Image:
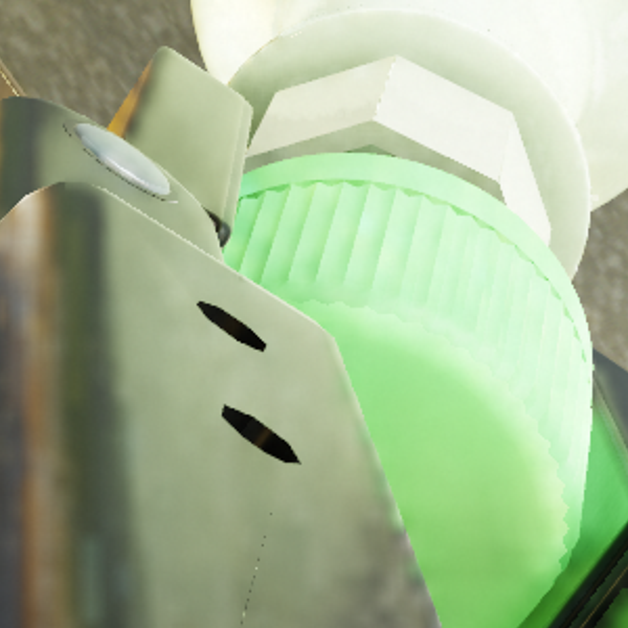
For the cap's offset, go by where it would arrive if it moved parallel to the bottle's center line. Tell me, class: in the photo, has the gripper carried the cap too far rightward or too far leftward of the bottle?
It has carried it too far rightward.
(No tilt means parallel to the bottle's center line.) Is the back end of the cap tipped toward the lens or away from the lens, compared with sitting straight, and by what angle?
Away from the lens, 5°
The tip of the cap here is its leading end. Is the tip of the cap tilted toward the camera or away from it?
toward
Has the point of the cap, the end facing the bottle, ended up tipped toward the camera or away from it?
Toward the camera
